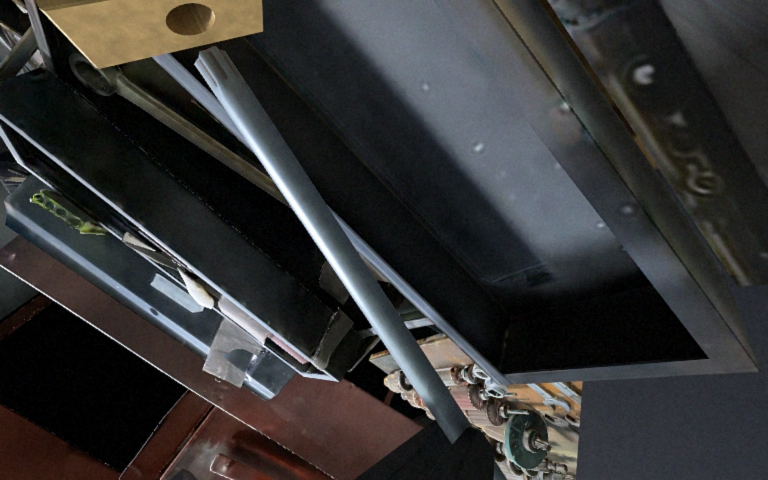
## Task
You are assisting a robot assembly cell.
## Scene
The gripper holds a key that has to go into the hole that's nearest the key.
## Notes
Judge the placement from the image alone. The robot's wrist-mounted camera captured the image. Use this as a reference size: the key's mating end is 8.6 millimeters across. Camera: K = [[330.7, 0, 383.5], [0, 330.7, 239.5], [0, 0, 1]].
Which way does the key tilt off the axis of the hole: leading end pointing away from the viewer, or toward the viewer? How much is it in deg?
1 deg toward

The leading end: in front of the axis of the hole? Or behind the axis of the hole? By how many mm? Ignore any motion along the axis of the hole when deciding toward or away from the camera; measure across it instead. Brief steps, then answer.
Leading end at (208, 55), hole at (191, 20)
Gap along the axis ≈ 8.2 mm
Pushed straight in, it lands at (194, 24)
Its miss has a component of 5.2 px away from the viewer
Scale that way ≈ 2.76 px/mm
Offset = 5.2 / 2.76 = 1.9 mm
Answer: 1.9 mm behind

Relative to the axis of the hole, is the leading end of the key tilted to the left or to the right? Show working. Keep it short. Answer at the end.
Leading end at (208, 55)
50 mm back along its center line: (316, 216)
If it were straight, that would be at (291, 230)
The difference has a component of 28.3 px to the right
At about 3.63 px/mm, that's 28.3 / 3.63 = 7.8 mm
Its rear end leans asin(7.8 / 50) = 9° that way, so its leading end points to the left
Answer: left

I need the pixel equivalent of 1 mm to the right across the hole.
4.1

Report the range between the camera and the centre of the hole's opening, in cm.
11.2 cm

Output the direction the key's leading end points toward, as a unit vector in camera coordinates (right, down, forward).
[-0.53, -0.83, -0.16]
